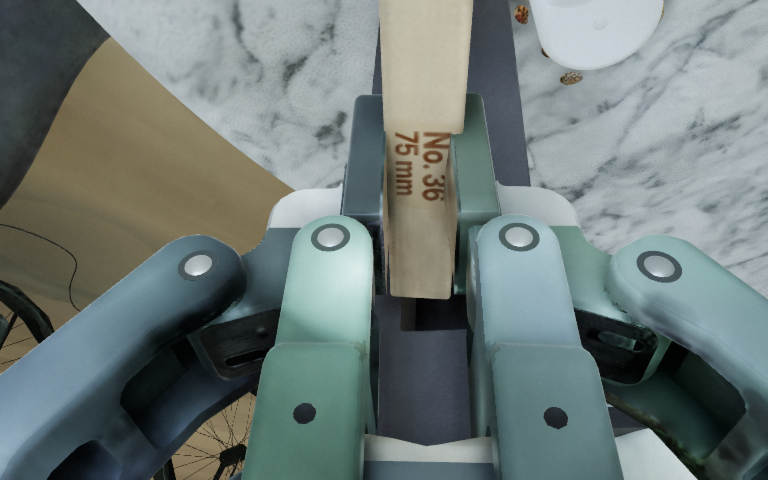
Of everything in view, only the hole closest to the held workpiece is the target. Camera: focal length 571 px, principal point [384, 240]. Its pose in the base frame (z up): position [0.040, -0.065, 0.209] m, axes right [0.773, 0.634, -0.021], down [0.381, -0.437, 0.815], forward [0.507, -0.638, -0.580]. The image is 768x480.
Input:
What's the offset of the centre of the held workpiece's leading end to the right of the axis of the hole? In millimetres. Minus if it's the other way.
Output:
-2
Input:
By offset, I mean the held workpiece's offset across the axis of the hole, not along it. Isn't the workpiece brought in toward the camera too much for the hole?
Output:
No
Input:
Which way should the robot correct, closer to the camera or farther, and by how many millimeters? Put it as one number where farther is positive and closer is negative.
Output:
-4 mm
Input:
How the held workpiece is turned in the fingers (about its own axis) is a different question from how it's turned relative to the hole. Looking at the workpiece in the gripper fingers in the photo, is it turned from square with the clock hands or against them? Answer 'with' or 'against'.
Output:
with
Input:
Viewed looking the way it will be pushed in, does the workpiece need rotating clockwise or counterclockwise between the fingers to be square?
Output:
counterclockwise
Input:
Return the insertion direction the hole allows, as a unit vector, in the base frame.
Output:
[0.78, -0.63, 0.00]
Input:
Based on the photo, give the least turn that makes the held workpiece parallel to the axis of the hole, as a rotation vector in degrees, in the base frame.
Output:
[6, 7, 10]
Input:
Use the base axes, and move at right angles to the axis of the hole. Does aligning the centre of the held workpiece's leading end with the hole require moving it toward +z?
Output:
yes
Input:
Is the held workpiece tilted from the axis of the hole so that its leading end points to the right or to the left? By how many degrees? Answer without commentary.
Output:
left, 11°
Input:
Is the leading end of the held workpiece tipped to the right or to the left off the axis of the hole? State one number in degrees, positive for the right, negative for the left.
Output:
-11
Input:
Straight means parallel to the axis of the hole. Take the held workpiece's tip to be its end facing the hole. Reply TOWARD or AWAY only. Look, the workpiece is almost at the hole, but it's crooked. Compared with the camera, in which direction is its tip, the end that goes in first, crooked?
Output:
TOWARD
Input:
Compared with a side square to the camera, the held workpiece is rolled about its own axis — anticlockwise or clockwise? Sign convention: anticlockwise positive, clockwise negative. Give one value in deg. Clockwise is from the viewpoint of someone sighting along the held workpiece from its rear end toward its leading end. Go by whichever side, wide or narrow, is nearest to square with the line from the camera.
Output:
-2
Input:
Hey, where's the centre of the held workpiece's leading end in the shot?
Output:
[422, 261]
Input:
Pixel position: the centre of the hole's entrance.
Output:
[436, 280]
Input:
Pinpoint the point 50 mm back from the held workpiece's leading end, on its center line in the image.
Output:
[426, 89]
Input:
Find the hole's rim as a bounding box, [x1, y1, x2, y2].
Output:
[400, 234, 473, 331]
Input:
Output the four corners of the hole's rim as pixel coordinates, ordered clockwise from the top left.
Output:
[404, 238], [469, 234], [473, 328], [400, 331]
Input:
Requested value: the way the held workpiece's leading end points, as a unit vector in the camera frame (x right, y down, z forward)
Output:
[0.03, 0.70, 0.71]
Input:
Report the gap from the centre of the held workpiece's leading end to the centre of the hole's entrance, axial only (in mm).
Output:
4 mm
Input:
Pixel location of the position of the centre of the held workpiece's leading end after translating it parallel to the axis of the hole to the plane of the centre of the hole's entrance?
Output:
[425, 270]
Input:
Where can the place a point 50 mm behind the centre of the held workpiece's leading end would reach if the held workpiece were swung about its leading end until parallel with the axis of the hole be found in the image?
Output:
[383, 118]
